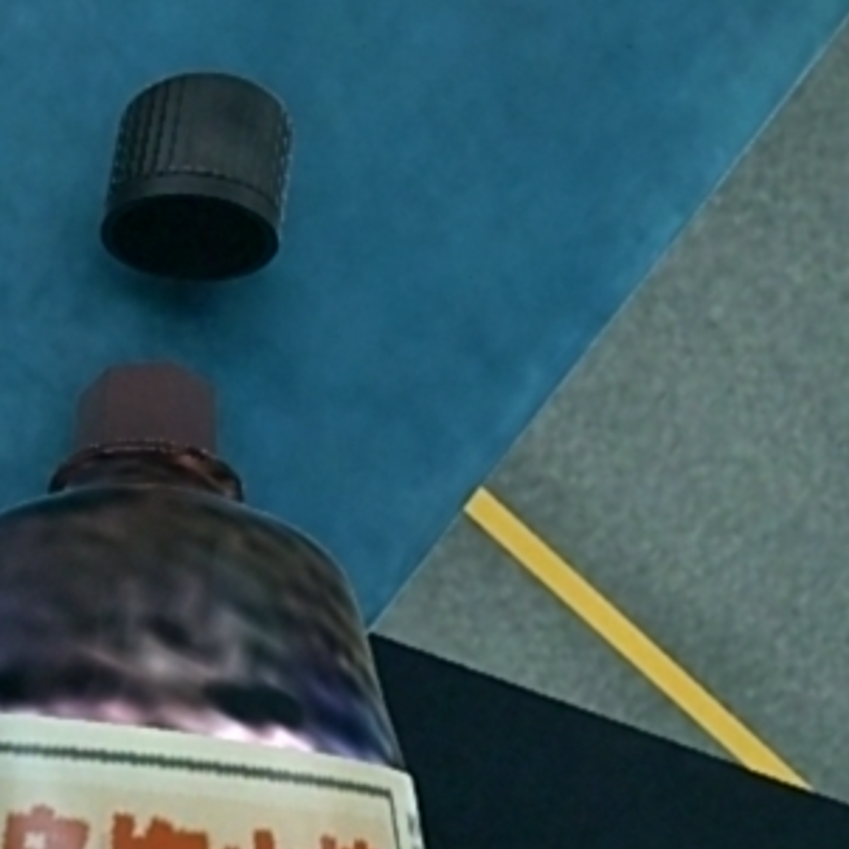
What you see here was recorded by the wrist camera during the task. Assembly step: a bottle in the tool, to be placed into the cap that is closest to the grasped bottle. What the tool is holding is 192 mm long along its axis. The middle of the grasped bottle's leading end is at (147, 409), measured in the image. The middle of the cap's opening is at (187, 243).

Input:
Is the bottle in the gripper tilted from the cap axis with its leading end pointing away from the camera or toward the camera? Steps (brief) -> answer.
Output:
If it were straight, the bottle would be seen about 78° from end-on
It's seen about 51° from end-on
Its back end leans 78 - 51 = 27° toward the camera, so its leading end points away from the camera
Answer: Away
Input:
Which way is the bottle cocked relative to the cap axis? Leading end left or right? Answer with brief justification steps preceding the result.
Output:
Leading end at (147, 409)
50 mm back along its center line: (136, 695)
If it were straight, that would be at (105, 686)
The difference has a component of 29.8 px right
At about 6.37 px/mm, that's 29.8 / 6.37 = 4.7 mm
Its back end leans asin(4.7 / 50) = 5° that way, so its leading end points left
Answer: Left
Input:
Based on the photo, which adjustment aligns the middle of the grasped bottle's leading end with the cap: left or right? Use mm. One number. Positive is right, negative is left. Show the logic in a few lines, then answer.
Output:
Leading end at (147, 409), cap at (187, 243)
Gap along the axis ≈ 29.1 mm
Pushed straight in, it lands at (172, 248)
Its miss has a component of 13.9 px left
Scale that way ≈ 5.71 px/mm
Offset = 13.9 / 5.71 = 2.4 mm
Answer: +2.4
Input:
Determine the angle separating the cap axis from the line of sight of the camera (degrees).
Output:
63°
